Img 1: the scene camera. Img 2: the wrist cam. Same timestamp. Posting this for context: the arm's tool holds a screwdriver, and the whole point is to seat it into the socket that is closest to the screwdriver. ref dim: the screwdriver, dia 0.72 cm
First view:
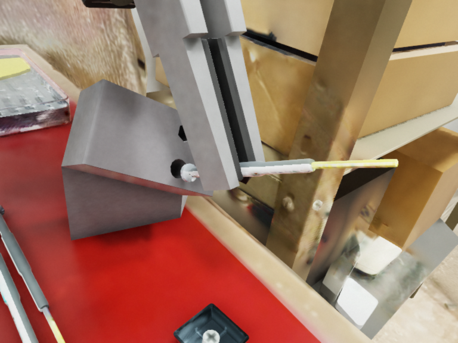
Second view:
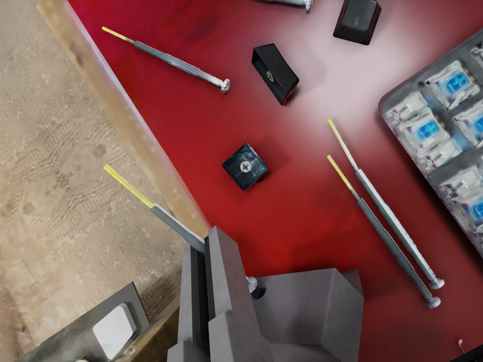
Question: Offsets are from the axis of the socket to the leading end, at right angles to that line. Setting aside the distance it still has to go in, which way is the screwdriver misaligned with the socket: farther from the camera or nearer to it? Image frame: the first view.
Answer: Farther

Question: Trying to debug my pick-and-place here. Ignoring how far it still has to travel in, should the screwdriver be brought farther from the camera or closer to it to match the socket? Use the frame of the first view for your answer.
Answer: Closer

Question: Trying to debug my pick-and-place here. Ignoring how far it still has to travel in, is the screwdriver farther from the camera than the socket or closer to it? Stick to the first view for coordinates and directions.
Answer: Farther

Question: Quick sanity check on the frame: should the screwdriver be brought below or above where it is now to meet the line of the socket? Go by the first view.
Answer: Above
